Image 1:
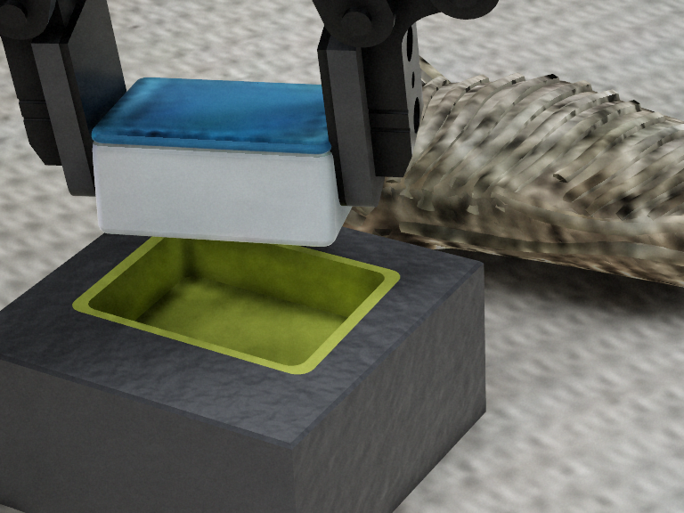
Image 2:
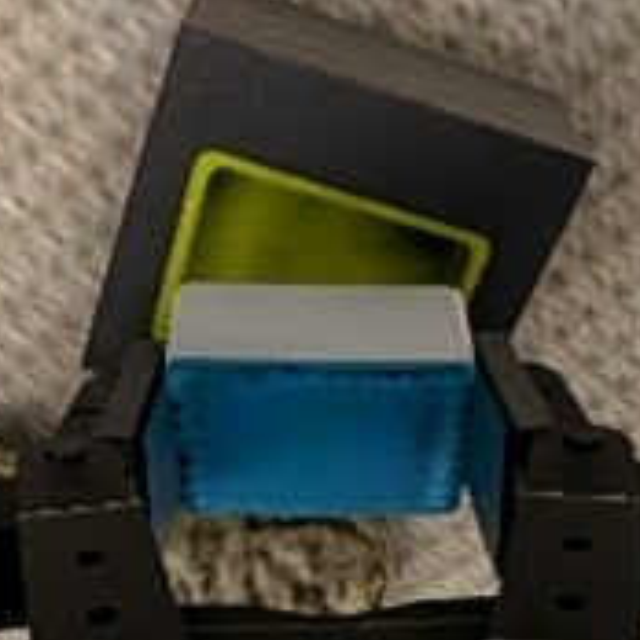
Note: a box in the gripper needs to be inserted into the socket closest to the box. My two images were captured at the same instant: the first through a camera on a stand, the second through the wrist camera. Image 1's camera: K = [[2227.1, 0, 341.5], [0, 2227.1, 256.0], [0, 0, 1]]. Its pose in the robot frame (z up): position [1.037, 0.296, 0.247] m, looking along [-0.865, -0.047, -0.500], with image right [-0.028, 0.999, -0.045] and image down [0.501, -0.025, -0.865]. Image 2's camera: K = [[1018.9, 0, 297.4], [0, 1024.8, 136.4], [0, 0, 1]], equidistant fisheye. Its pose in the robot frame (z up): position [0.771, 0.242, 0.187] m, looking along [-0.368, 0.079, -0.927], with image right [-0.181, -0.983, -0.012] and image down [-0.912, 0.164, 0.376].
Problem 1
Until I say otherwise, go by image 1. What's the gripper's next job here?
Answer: Tilt the box's tail end 7° nearer to the camera, pivoting on its leading end. Twist it 17° clockwise, as seen from its tail end. Shift the box 3.4 mm nearer to the camera. Then guide it straight in.
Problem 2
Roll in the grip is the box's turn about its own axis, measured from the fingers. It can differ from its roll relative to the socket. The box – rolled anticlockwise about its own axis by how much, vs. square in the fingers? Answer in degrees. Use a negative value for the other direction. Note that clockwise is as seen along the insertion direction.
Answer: -2
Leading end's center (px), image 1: x=234, y=209
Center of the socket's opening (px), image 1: x=237, y=290
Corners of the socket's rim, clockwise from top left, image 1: x=77, y=305, x=185, y=221, x=395, y=276, x=296, y=368
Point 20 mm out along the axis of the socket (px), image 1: x=230, y=196
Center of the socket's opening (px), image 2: x=316, y=293
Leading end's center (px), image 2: x=318, y=360
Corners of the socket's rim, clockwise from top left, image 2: x=213, y=163, x=482, y=247, x=406, y=405, x=157, y=334
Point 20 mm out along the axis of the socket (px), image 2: x=317, y=358
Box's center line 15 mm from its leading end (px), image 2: x=321, y=426
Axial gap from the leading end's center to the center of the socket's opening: 15.4 mm
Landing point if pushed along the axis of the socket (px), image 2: x=318, y=310
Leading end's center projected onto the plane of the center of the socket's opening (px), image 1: x=240, y=281
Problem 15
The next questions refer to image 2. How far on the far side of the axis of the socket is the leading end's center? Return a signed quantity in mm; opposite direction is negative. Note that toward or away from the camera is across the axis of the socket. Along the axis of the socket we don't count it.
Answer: 3.5
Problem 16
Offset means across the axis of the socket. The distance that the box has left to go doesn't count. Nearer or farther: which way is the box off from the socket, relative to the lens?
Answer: Farther
